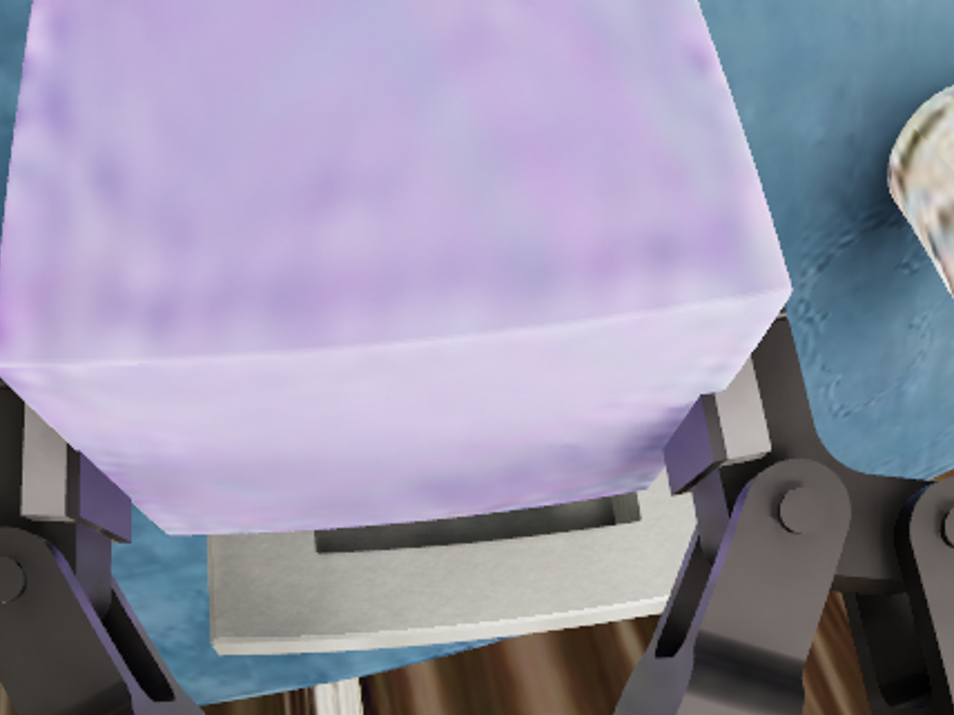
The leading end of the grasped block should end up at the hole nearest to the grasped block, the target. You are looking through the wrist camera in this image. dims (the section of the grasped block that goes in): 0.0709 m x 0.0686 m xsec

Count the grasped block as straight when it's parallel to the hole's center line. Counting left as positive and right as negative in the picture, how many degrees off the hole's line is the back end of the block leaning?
6.9°

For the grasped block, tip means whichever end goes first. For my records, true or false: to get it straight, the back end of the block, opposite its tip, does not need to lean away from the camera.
False

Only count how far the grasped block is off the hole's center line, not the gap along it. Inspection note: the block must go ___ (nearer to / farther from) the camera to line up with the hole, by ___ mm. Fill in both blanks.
Farther from, 21 mm

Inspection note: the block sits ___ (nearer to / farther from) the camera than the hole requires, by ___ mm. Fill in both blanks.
Nearer to, 21 mm

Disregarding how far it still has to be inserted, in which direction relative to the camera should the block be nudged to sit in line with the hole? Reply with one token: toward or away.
away

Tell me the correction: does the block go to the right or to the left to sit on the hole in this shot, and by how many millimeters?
To the right, 19 millimeters

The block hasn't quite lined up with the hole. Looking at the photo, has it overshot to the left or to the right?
It has overshot to the left.
